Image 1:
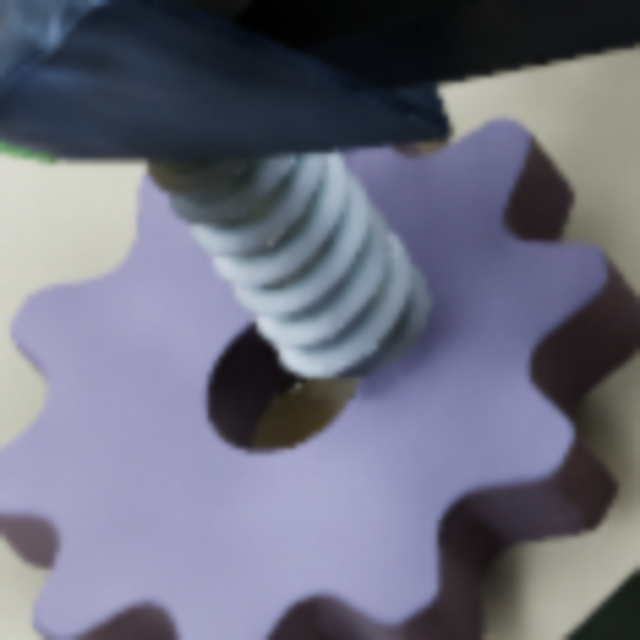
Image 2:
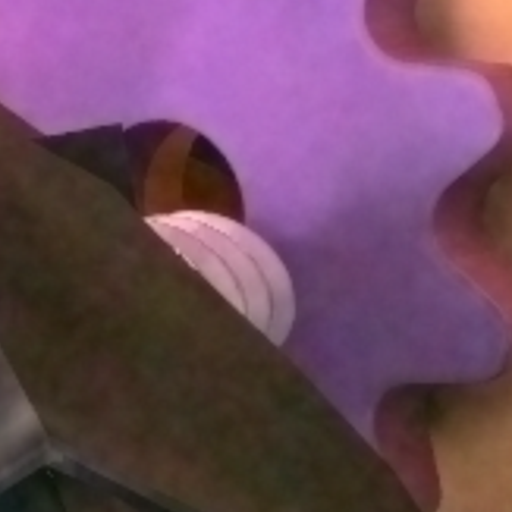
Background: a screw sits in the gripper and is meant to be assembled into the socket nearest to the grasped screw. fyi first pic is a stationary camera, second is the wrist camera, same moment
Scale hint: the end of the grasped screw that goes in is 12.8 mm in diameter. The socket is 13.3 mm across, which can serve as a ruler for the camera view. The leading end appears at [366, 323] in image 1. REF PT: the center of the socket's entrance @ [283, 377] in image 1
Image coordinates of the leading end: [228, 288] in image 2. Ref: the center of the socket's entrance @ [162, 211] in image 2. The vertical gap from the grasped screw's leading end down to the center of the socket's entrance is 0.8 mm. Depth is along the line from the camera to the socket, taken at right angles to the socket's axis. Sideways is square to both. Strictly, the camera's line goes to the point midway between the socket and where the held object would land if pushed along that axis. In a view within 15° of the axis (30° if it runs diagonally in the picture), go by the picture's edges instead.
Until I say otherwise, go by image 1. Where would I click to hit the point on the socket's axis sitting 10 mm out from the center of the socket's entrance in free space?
[227, 309]
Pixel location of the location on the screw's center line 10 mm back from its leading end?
[314, 249]
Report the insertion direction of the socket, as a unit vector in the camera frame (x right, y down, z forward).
[0.46, 0.54, 0.71]
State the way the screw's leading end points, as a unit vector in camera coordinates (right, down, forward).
[0.44, 0.58, 0.68]
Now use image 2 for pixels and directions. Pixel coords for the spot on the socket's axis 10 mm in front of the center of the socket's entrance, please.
[88, 222]
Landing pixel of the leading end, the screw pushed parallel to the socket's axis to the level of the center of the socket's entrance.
[233, 287]
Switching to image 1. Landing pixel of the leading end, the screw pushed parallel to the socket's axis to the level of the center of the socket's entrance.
[371, 328]
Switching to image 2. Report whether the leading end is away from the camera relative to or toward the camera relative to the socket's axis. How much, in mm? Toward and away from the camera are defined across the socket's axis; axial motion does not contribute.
4.6 mm toward
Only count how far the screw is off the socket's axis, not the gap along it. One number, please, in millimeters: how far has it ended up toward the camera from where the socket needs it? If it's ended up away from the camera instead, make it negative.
+4.6 mm
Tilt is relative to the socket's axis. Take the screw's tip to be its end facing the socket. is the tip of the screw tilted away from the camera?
yes
